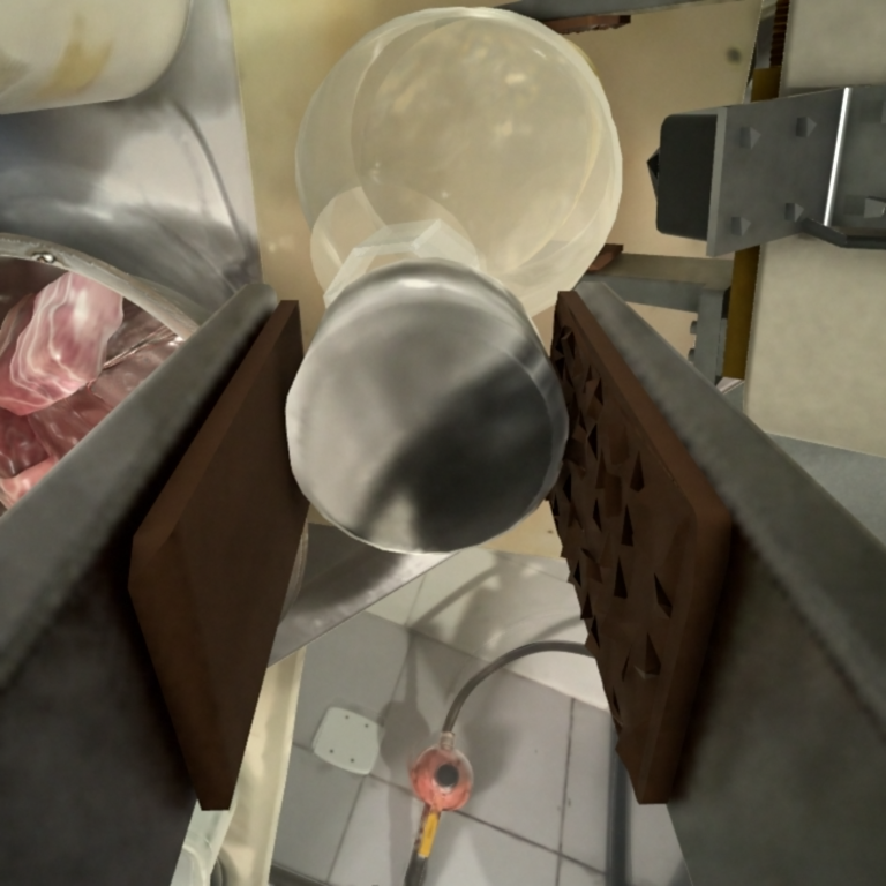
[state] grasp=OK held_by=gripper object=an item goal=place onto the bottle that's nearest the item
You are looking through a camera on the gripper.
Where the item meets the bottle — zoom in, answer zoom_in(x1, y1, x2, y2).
zoom_in(120, 100, 650, 630)
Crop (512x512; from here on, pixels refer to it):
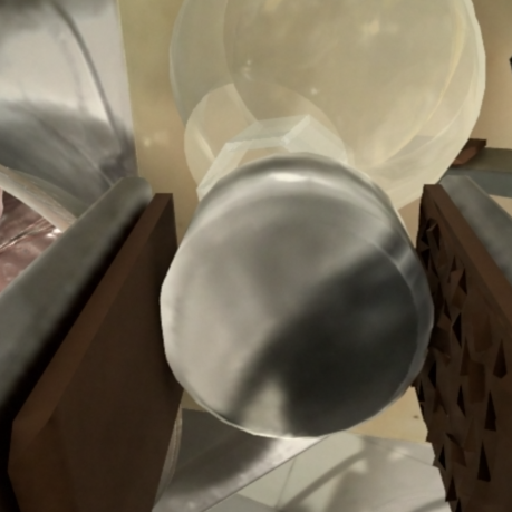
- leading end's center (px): (296,265)
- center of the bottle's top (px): (269,212)
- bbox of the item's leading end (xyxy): [182, 151, 409, 363]
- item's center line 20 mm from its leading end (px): (296,337)
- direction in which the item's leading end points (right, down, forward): [-0.02, -0.47, 0.88]
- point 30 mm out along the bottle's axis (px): (202,291)

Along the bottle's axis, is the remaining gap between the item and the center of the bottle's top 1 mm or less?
no
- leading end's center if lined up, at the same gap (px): (228,260)
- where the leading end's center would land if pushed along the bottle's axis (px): (327,216)
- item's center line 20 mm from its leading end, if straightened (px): (252,338)

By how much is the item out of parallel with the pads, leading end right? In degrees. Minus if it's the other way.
0
